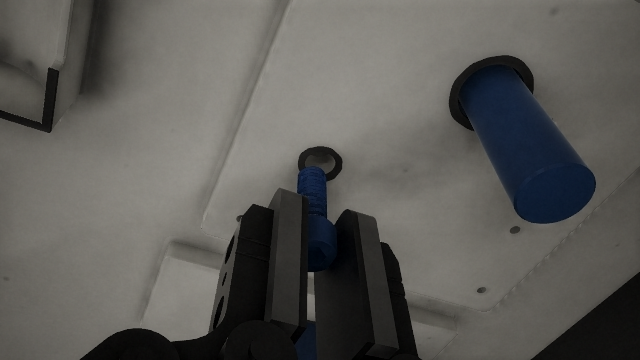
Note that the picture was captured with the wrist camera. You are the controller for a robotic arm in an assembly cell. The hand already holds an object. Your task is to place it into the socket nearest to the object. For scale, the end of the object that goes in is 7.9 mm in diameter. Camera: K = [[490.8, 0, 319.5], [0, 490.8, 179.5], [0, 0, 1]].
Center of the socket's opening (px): [320, 164]
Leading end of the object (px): [311, 177]
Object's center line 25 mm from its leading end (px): [311, 247]
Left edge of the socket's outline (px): [304, 165]
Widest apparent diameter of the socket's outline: 31 px
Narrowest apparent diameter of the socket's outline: 25 px
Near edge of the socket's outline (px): [319, 151]
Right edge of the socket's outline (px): [335, 164]
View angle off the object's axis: 42°
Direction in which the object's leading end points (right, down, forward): [-0.01, -0.68, 0.74]
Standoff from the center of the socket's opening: 5.8 mm
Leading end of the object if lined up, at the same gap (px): [320, 177]
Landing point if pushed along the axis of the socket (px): [311, 164]
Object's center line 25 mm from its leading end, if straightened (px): [313, 242]
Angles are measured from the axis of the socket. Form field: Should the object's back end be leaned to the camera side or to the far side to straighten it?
The back end should be leaned 4° to the camera side.
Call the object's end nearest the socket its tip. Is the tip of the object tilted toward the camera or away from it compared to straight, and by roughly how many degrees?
Toward the camera, 4°
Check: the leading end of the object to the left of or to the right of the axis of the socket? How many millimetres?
Left, 2.4 mm
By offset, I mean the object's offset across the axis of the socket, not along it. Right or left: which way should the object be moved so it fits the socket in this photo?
right
